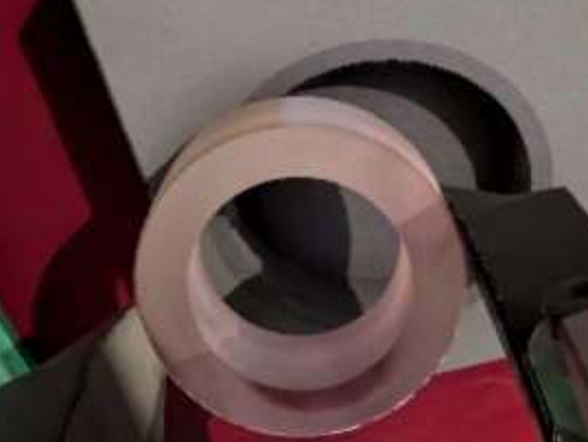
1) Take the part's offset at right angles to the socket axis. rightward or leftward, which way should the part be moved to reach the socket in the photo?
rightward

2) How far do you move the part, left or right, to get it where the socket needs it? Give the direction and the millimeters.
12.3 mm right

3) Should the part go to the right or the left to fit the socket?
It should go to the right.

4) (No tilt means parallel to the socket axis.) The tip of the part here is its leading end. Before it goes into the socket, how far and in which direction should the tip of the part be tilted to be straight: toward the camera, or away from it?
17° toward the camera

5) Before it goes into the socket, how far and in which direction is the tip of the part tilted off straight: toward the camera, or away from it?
17° away from the camera

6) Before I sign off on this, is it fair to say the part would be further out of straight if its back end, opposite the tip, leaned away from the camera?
No
